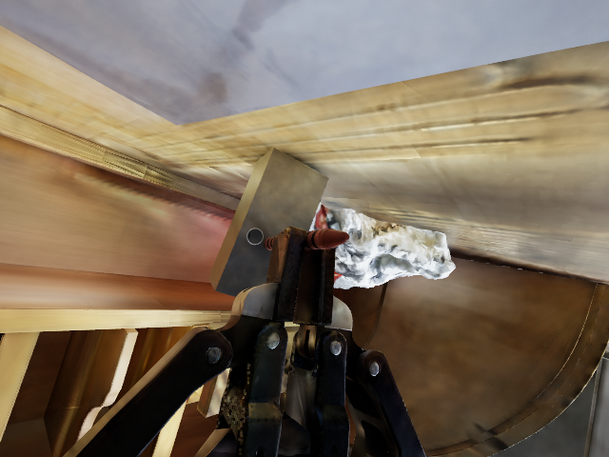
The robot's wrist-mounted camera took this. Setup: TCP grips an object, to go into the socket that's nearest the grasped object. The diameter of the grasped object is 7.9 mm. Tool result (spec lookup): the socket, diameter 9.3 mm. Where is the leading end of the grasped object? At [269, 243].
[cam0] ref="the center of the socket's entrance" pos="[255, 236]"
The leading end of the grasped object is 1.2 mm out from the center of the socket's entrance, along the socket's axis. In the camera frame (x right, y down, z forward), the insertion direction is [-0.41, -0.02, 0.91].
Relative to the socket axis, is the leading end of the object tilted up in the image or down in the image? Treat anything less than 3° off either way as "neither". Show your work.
Leading end at [269, 243]
50 mm back along its center line: [302, 240]
If it were straight, that would be at [302, 251]
The difference has a component of 10.3 px up in the image
At about 2.21 px/mm, that's 10.3 / 2.21 = 4.7 mm
Its back end leans asin(4.7 / 50) = 5° that way, so its leading end points down in the image
=> Down
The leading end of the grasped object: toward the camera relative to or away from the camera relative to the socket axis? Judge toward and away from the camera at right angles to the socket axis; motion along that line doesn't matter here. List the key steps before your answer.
Leading end at [269, 243], socket at [255, 236]
Gap along the axis ≈ 1.2 mm
Pushed straight in, it lands at [268, 243]
Its miss has a component of 15.0 px away from the camera
Scale that way ≈ 1.58 px/mm
Offset = 15.0 / 1.58 = 9.5 mm
=> Away
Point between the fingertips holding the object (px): [304, 237]
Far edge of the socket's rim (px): [262, 237]
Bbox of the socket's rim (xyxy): [247, 228, 262, 244]
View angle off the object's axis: 18°
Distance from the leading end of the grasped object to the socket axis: 9.9 mm
